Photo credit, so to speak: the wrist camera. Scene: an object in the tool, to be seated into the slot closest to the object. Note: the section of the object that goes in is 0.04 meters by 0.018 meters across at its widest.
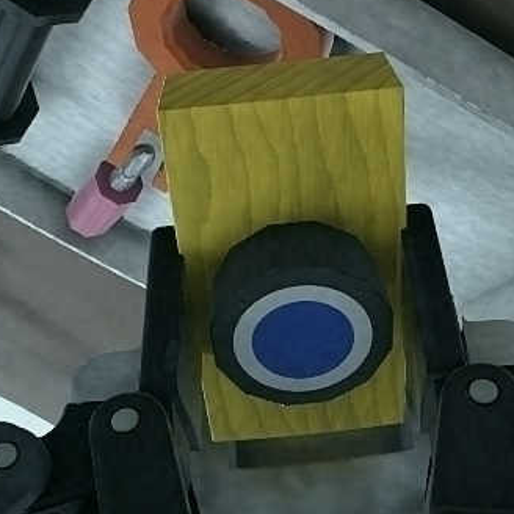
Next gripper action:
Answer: Tilt the object's rear end 25 deg towards the camera, pivoting on its leading end. Move the object 2.4 mm right and 1.9 mm towards the camera. Then slide it straight in.
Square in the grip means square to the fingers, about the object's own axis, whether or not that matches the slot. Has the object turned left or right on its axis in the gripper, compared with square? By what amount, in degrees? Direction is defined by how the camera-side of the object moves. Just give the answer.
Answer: Right, 2 deg
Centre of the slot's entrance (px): (317, 422)
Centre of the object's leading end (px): (305, 406)
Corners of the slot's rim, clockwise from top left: (225, 393), (401, 374), (414, 449), (228, 469)
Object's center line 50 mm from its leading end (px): (289, 211)
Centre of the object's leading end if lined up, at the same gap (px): (317, 413)
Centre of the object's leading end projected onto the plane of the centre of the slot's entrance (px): (306, 416)
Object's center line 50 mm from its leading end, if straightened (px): (296, 300)
